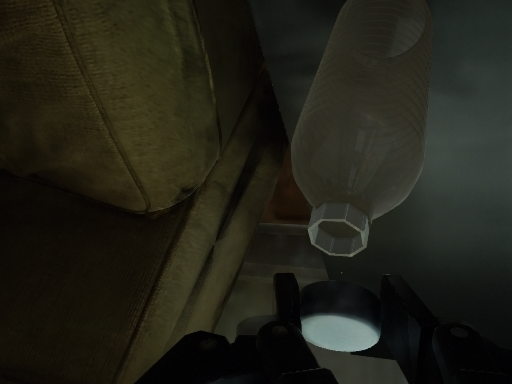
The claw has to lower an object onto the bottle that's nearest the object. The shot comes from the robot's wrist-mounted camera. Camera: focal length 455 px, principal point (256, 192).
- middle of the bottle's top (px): (336, 238)
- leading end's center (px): (339, 301)
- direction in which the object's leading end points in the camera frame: [0.21, -0.74, 0.64]
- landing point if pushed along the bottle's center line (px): (349, 243)
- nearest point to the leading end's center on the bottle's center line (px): (325, 295)
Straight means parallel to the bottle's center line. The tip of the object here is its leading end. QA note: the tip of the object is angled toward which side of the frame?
Left
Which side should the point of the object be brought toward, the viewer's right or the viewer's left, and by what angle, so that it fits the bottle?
The viewer's right, 4°
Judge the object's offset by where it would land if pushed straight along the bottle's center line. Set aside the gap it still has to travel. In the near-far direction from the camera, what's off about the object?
It's too far from the camera.
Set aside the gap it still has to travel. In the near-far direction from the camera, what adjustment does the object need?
Move it nearer the camera.
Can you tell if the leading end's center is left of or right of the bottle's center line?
right
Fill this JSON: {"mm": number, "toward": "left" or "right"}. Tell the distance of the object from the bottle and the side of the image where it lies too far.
{"mm": 5.4, "toward": "right"}
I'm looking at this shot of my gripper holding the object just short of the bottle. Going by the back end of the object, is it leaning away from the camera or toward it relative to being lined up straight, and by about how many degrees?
Away from the camera, 3°
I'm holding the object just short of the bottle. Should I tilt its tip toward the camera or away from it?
Away from the camera.
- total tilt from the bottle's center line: 5 degrees
